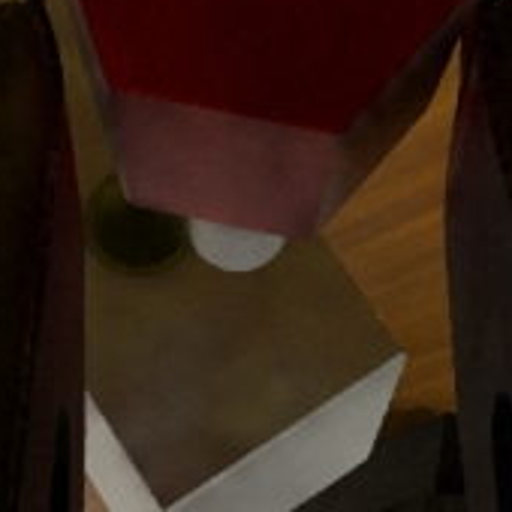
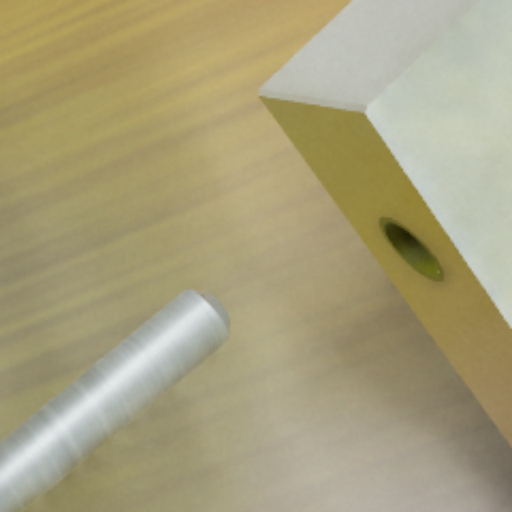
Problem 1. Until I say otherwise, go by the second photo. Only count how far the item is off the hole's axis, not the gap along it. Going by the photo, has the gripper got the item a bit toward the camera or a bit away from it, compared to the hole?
A bit toward the camera, 3 mm.
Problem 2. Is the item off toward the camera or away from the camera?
toward the camera
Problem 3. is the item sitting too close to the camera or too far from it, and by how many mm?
too close to the camera, 3 mm
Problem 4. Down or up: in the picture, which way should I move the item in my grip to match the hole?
down
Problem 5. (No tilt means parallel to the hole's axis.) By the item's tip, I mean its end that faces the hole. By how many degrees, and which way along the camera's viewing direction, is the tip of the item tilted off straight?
8° away from the camera
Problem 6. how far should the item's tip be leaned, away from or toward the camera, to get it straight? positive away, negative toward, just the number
-8°
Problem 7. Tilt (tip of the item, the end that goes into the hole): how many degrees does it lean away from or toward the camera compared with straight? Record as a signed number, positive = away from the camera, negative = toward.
8°
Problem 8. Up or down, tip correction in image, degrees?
Up 3°
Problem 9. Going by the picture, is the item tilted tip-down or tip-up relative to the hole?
tip-down
